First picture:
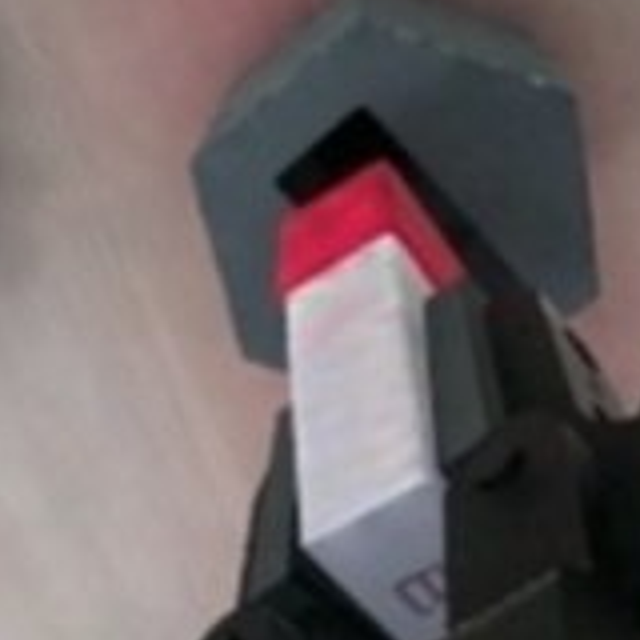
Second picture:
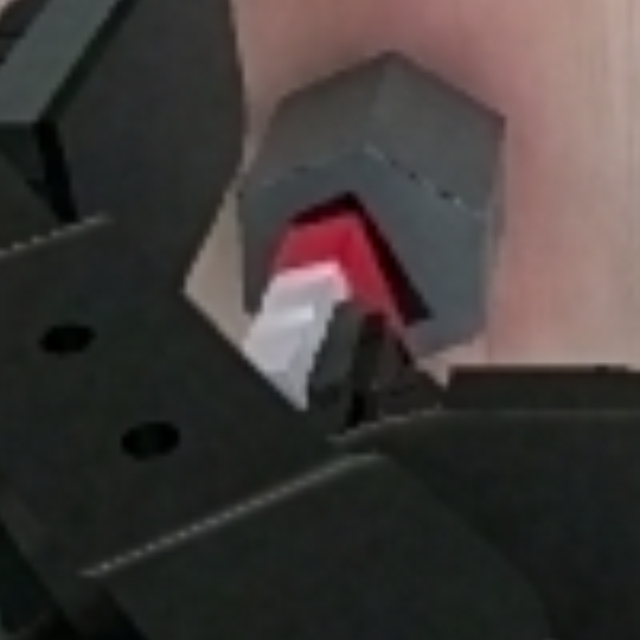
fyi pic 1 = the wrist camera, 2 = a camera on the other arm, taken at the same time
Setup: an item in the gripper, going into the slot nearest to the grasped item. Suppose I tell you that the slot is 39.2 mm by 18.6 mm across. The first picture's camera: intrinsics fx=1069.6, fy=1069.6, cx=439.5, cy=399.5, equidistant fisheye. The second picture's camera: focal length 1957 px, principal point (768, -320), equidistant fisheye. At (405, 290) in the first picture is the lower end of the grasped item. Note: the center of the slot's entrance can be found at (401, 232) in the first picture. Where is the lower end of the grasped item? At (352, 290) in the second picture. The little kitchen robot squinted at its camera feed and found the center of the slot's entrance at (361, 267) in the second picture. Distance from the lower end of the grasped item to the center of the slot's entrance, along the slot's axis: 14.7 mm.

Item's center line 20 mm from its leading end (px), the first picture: (417, 364)
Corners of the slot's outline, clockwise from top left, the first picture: (270, 180), (362, 101), (525, 283), (435, 351)
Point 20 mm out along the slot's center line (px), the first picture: (404, 286)
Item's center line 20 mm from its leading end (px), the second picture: (335, 333)
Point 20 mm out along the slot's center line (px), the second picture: (347, 313)
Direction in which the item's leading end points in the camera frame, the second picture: [0.00, -0.20, 0.98]
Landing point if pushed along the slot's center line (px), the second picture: (362, 257)
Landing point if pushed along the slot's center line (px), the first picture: (402, 250)

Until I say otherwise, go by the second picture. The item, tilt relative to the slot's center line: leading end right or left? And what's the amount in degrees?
3 deg right

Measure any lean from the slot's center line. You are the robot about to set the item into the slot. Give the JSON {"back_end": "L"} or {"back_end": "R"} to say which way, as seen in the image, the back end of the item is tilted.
{"back_end": "L"}

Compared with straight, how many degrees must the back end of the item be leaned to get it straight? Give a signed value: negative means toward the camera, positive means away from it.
+3°

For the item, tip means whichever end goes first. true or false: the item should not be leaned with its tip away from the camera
true

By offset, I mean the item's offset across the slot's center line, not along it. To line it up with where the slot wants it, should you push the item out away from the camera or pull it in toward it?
Push out

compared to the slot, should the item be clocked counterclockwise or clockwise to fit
counterclockwise

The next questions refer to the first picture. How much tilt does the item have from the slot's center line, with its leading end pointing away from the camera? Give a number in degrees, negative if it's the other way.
-3

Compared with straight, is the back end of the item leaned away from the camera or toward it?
Away from the camera
